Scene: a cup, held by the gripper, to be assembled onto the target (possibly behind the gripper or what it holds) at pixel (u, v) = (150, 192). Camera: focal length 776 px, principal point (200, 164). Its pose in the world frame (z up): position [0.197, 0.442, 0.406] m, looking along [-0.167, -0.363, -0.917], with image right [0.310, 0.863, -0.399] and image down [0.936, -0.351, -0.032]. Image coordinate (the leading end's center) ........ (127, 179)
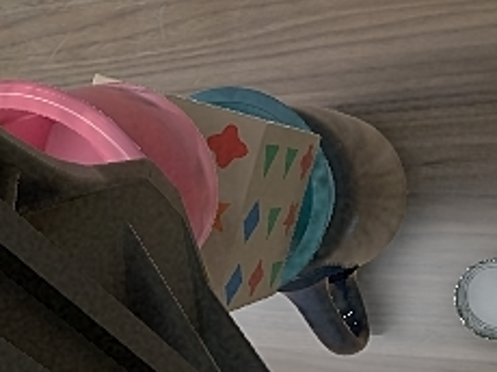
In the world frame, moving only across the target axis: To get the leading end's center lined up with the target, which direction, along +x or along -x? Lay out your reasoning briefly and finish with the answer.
Move toward the bottom of the picture ≈ 3.5 mm, along [0.94, -0.35, 0.00]
Move to the far side ≈ 0.8 mm, along [-0.35, -0.94, 0.00]
x: 3.5 × 0.94 + 0.8 × -0.35 = 3.0 mm
So: +x

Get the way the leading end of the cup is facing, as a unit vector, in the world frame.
[-0.30, 0.11, -0.95]

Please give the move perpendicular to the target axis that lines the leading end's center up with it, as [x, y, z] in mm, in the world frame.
[3.0, -2.0, 0.0]

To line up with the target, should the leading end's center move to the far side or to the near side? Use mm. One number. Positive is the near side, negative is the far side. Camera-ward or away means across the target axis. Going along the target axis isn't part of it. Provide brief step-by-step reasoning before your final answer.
Leading end at (127, 179), target at (150, 192)
Gap along the axis ≈ 15.0 mm
Pushed straight on, it lands at (153, 179)
Its miss has a component of 2.6 px to the near side
Scale that way ≈ 3.13 px/mm
Offset = 2.6 / 3.13 = 0.8 mm
So: -0.8

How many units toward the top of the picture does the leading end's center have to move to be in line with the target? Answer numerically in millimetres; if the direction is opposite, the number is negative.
-3.5

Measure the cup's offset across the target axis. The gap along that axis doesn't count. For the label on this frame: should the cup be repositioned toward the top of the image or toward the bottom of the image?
Bottom

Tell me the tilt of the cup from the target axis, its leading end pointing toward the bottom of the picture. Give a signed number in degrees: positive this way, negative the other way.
-19
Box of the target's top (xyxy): [45, 71, 269, 322]
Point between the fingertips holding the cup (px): (140, 184)
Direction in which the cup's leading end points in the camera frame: [0.38, -0.29, 0.88]
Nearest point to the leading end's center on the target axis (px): (124, 192)
